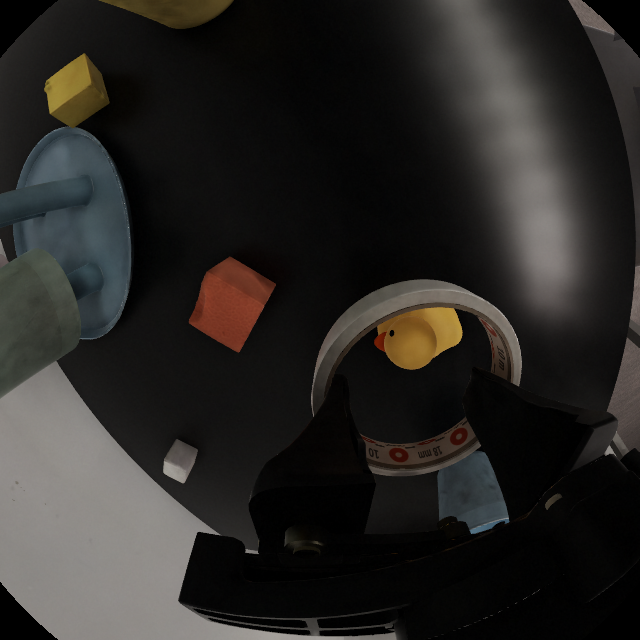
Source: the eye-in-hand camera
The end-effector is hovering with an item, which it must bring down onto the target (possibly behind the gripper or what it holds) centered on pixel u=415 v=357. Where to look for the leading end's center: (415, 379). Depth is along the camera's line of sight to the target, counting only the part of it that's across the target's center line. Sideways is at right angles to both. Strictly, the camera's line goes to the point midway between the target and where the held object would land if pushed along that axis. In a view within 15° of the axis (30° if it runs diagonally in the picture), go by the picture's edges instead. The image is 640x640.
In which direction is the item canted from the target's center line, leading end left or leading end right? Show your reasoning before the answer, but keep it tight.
Leading end at (415, 379)
10 mm back along its center line: (421, 391)
If it were straight, that would be at (419, 394)
The difference has a component of 2.0 px right
At about 2.4 px/mm, that's 2.0 / 2.4 = 0.8 mm
Its back end leans asin(0.8 / 10) = 5° that way, so its leading end points left
Answer: Left
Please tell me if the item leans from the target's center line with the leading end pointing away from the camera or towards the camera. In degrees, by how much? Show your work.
If it were straight, the item would be seen about 40° from end-on
It's seen about 34° from end-on
Its back end leans 40 - 34 = 6° towards the camera, so its leading end points away from the camera
Answer: Away, 6°
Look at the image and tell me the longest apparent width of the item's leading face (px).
195 px
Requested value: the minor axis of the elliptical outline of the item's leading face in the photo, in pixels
165 px
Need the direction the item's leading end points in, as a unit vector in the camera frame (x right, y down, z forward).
[0.06, -0.32, 0.95]
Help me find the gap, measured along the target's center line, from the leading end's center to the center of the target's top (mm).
16.9 mm
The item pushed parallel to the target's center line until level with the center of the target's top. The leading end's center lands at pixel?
(409, 358)
